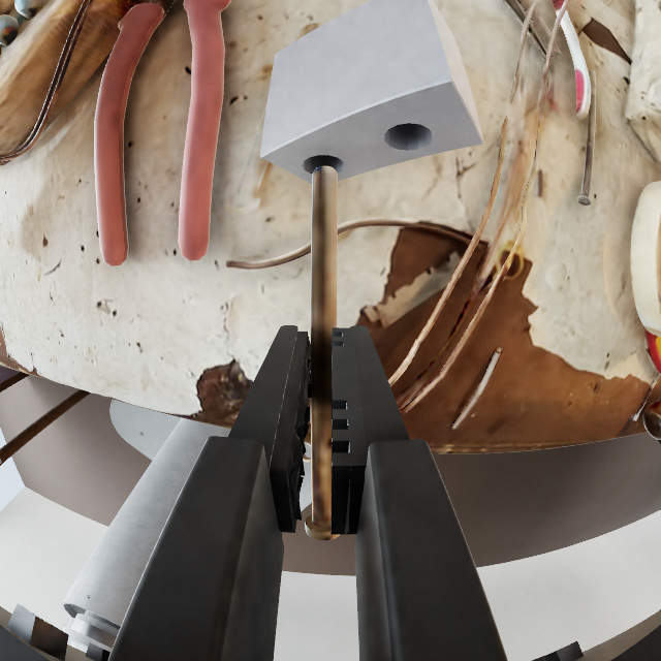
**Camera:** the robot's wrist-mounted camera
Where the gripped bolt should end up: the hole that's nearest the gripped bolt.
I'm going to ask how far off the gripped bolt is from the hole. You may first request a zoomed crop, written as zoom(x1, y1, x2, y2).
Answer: zoom(210, 100, 420, 310)
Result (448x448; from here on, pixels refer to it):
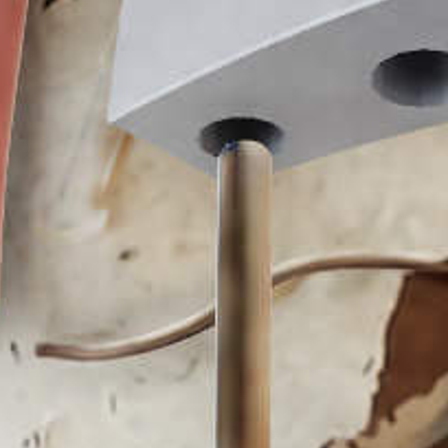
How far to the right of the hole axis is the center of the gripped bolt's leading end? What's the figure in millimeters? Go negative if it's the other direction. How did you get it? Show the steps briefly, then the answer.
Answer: Leading end at (245, 147), hole at (242, 140)
Gap along the axis ≈ 5.4 mm
Pushed straight in, it lands at (246, 107)
Its miss has a component of 3.4 px right
Scale that way ≈ 8.72 px/mm
Offset = 3.4 / 8.72 = 0.4 mm
=> +0.4
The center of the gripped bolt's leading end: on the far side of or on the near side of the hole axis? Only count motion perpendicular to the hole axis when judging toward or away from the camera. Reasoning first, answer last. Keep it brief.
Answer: Leading end at (245, 147), hole at (242, 140)
Gap along the axis ≈ 5.4 mm
Pushed straight in, it lands at (246, 107)
Its miss has a component of 33.3 px to the near side
Scale that way ≈ 4.47 px/mm
Offset = 33.3 / 4.47 = 7.4 mm
=> near side
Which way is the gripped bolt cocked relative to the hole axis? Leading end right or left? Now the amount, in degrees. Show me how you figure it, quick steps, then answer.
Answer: Leading end at (245, 147)
20 mm back along its center line: (243, 326)
If it were straight, that would be at (241, 322)
The difference has a component of 2.1 px right
At about 9.97 px/mm, that's 2.1 / 9.97 = 0.2 mm
Its rear end leans asin(0.2 / 20) = 1° that way, so its leading end points left
=> left, 1 degree
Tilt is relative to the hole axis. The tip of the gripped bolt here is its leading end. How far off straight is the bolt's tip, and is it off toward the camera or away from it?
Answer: 5°, toward the camera
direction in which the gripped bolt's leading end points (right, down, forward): [0.01, -1.00, -0.06]
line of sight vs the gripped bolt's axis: 65 degrees
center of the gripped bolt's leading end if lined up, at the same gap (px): (241, 178)
